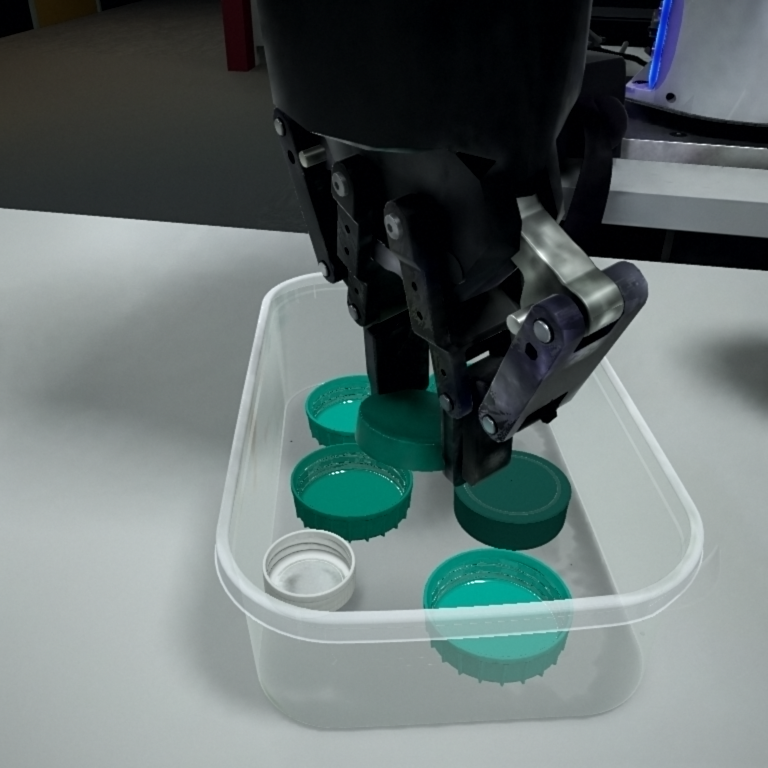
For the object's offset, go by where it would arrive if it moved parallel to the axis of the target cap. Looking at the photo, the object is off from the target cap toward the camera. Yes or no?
No
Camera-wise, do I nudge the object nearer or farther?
nearer
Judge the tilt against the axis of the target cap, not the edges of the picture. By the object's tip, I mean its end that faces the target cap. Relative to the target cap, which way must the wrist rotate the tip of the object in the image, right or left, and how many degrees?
Right, 6 degrees
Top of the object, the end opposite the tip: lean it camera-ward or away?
Camera-ward
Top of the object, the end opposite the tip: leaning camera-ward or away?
Away
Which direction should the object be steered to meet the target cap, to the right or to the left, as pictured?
It should be steered to the left.
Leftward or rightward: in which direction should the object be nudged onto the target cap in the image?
Leftward
